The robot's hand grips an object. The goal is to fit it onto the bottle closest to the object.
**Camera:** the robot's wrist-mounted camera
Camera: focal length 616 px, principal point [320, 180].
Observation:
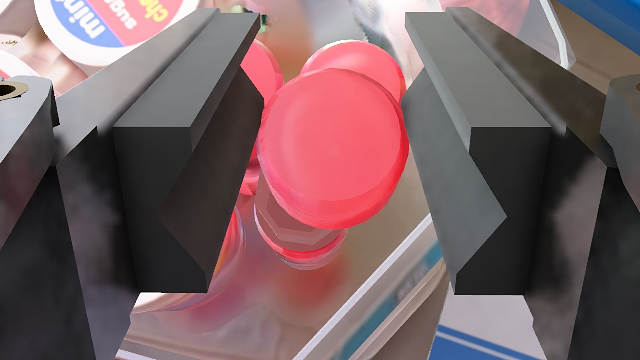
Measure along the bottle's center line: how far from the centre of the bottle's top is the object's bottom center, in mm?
Hard to tell from nearly end-on: about 17 to 33 mm. A side view would help.
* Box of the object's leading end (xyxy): [265, 100, 399, 228]

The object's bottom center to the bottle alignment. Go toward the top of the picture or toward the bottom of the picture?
Down

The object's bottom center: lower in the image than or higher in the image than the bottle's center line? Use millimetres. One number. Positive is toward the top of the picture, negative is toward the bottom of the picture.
2
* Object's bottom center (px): [332, 162]
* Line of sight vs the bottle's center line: 11°
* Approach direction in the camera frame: [0.00, 0.20, 0.98]

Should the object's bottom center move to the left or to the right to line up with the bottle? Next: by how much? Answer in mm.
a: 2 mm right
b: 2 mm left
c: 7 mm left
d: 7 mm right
c

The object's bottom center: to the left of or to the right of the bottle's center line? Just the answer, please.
Right

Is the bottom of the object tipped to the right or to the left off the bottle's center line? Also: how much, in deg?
1° right
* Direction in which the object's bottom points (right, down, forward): [0.02, 0.24, 0.97]
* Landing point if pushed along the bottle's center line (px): [330, 183]

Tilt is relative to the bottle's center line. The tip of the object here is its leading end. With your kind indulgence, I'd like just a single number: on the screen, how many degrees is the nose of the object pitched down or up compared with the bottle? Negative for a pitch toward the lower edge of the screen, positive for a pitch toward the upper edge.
-3°

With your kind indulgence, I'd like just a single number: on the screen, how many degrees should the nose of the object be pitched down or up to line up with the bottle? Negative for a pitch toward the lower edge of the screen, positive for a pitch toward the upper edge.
+3°
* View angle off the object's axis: 16°
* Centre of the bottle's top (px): [300, 192]
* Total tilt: 3°
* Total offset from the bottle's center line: 8 mm
